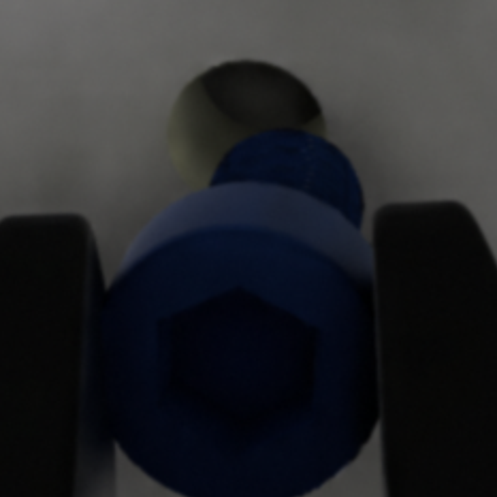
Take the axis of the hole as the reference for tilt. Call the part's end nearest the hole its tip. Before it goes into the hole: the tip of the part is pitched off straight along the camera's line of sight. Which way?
Away from the lens

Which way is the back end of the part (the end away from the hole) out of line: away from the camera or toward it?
Toward it

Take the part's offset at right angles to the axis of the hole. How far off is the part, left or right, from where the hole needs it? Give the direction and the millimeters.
3 mm right

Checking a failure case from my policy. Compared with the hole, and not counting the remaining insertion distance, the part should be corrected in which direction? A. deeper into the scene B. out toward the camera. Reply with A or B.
A

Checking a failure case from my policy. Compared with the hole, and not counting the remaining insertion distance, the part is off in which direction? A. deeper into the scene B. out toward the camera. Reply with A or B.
B

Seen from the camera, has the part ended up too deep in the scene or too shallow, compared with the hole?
Too shallow
